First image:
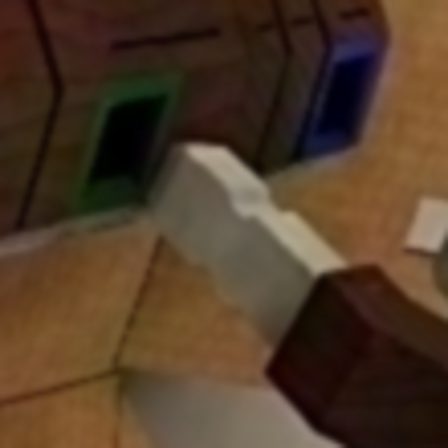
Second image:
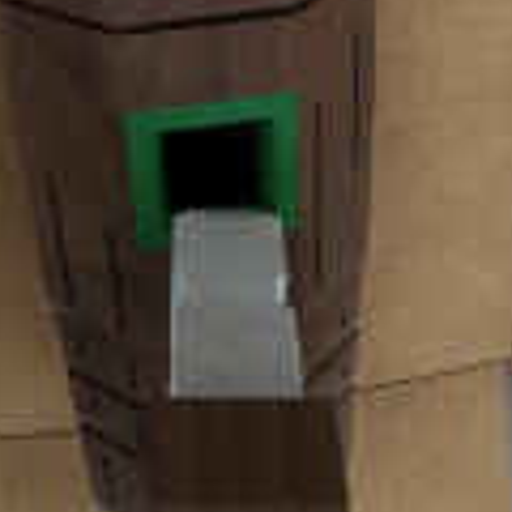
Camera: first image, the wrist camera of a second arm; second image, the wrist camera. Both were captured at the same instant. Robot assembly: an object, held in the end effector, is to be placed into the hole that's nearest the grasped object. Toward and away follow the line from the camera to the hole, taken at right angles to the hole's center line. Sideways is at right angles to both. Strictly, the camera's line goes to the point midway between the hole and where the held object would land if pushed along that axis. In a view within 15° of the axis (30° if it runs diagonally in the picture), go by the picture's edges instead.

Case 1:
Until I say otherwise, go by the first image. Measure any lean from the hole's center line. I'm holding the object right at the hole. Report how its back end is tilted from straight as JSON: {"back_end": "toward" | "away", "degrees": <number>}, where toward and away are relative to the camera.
{"back_end": "away", "degrees": 3}
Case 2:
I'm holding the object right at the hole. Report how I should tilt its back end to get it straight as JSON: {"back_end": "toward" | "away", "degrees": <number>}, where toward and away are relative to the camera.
{"back_end": "toward", "degrees": 3}
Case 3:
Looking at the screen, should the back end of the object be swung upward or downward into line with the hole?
upward
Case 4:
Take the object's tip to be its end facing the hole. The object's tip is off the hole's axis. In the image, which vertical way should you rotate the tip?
Down
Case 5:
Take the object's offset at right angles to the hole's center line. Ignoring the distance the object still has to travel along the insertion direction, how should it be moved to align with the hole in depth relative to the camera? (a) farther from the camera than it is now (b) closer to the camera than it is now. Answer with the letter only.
b
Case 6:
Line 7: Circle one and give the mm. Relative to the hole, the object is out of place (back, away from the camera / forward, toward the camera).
Back, away from the camera, 4.0 mm
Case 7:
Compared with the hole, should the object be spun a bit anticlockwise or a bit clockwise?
anticlockwise
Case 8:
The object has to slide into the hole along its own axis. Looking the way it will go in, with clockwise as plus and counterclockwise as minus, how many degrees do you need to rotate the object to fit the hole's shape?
-6°
